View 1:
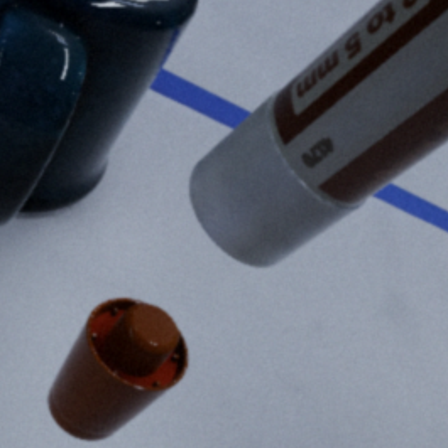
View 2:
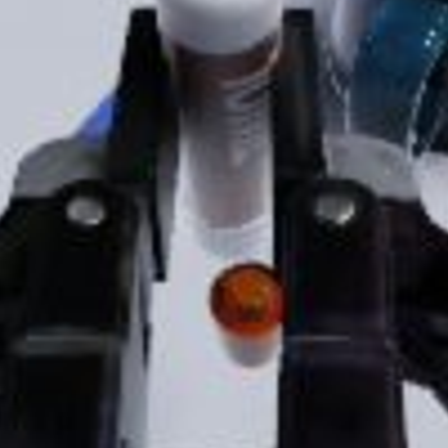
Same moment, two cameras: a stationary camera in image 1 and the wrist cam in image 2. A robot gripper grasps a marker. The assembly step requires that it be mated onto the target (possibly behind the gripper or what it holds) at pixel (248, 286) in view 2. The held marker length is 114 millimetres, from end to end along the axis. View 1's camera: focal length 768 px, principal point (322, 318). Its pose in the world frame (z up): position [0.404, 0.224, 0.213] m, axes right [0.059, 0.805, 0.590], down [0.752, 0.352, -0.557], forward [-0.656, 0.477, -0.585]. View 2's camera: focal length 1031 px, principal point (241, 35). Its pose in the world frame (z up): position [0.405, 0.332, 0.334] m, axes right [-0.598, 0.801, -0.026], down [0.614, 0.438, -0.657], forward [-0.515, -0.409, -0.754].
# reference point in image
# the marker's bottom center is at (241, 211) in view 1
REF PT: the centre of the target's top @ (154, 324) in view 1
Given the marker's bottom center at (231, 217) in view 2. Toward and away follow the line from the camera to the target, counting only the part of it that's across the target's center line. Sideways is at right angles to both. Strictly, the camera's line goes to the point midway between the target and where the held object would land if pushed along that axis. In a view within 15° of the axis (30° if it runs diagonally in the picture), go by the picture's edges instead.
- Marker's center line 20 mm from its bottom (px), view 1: (340, 132)
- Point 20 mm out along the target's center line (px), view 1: (215, 252)
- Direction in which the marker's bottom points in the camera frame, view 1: [-0.68, 0.41, 0.61]
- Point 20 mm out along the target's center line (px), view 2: (246, 241)
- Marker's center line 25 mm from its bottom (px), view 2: (228, 167)
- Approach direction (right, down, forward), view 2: [0.03, 0.66, 0.75]
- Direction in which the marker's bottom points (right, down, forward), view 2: [0.01, 0.52, 0.86]
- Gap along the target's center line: 30.7 mm
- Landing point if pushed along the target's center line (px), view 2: (235, 288)
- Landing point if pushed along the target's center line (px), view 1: (142, 330)
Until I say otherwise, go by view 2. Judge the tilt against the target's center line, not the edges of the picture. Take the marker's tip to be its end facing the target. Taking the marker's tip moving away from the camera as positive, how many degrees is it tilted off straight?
10°
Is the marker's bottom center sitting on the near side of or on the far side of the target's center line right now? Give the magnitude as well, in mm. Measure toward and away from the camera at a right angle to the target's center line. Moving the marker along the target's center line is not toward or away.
0.4 mm to the near side
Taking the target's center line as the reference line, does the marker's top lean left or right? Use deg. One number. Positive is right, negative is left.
0
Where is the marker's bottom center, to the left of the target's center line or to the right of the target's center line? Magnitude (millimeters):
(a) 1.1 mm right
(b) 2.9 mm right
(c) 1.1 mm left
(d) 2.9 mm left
d
